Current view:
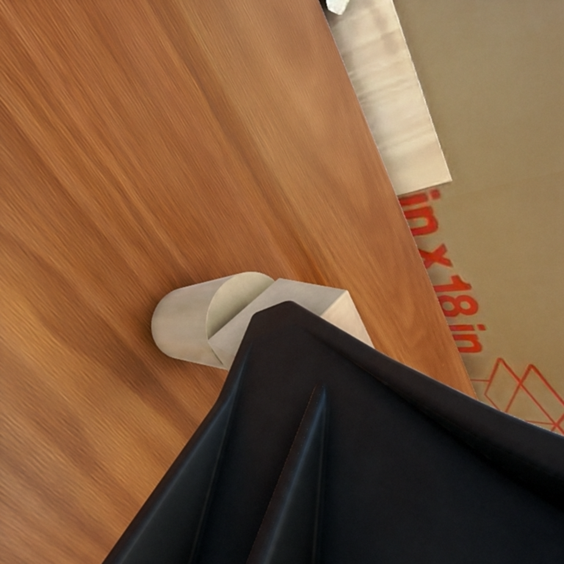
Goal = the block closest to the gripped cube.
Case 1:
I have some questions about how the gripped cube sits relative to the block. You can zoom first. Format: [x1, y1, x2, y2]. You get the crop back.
[160, 220, 410, 470]
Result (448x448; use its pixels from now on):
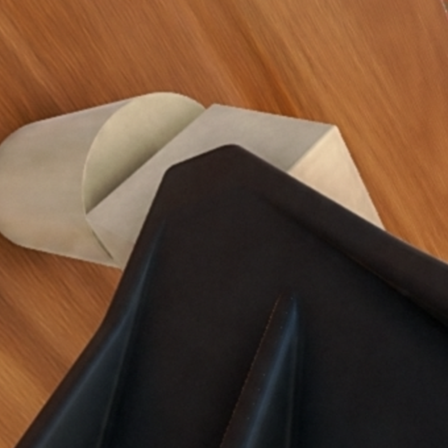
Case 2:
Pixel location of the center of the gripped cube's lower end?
(193, 224)
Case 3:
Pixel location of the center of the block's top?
(164, 183)
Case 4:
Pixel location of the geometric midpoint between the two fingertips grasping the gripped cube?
(262, 217)
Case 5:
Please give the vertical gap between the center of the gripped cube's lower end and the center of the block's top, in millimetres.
7.5 mm
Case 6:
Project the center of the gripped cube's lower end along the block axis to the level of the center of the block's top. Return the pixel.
(167, 217)
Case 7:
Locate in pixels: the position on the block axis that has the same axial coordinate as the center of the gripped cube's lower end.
(190, 188)
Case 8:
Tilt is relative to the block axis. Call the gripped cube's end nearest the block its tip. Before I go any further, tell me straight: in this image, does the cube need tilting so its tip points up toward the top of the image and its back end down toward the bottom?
No
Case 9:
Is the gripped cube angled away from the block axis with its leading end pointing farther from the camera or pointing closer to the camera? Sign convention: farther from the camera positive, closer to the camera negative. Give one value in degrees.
1
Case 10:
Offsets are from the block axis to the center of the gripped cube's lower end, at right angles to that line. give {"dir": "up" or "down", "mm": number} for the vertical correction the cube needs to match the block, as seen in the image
{"dir": "up", "mm": 5.6}
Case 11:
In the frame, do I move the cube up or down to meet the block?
up
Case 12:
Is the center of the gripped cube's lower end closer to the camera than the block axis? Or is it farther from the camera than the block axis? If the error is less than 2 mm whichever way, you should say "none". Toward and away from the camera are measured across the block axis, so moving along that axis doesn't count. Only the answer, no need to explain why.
Farther
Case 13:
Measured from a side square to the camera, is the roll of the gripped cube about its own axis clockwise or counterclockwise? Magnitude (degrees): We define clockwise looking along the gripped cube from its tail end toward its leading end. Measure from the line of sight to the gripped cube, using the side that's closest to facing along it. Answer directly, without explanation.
Clockwise, 28°
